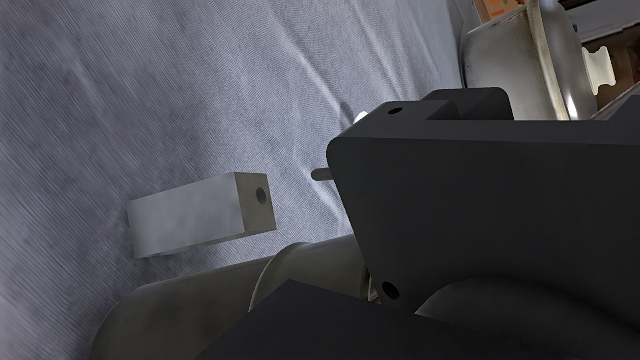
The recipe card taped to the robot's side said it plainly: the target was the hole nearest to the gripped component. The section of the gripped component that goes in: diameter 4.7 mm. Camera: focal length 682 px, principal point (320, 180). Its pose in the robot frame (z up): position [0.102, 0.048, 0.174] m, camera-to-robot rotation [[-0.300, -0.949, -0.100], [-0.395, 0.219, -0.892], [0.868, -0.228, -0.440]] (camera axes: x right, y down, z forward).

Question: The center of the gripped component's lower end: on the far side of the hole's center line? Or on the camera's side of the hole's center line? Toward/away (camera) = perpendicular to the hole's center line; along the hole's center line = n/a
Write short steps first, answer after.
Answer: Leading end at (313, 175), hole at (261, 195)
Gap along the axis ≈ 20.5 mm
Pushed straight in, it lands at (264, 188)
Its miss has a component of 5.0 px away from the camera
Scale that way ≈ 1.44 px/mm
Offset = 5.0 / 1.44 = 3.5 mm
So: far side
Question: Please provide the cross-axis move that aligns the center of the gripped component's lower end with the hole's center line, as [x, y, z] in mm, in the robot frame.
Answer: [-2.0, 3.7, 0.0]
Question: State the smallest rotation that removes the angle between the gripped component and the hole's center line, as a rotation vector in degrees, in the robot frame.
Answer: [10, 7, 0]
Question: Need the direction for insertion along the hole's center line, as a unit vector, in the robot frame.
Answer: [0.00, 0.00, -1.00]
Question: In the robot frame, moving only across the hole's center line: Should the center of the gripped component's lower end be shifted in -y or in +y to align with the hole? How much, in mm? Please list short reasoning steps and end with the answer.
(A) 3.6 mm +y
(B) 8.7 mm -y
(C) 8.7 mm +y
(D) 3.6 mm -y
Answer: Move down in the image ≈ 2.4 mm, along [-0.99, 0.11, 0.00]
Move away from the camera ≈ -3.4 mm, along [-0.11, -0.99, 0.00]
y: 2.4 × 0.11 + -3.4 × -0.99 = 3.6 mm
So: A
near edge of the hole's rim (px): (256, 197)
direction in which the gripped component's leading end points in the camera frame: [-0.82, 0.07, 0.57]
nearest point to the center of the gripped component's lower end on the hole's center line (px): (310, 183)
